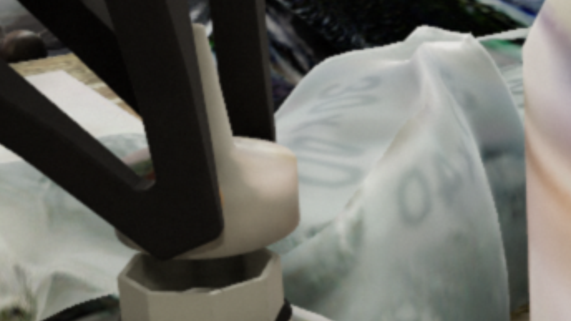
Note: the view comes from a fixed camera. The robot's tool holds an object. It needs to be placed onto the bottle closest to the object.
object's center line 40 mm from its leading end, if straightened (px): (188, 30)
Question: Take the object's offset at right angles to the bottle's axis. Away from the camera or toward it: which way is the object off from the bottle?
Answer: away
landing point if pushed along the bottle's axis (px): (209, 239)
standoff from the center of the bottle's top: 2.8 mm
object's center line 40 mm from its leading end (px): (192, 31)
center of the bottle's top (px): (198, 265)
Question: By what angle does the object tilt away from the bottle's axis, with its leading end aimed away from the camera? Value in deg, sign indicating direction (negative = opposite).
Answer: 1
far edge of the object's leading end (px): (204, 195)
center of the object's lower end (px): (207, 226)
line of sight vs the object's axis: 69°
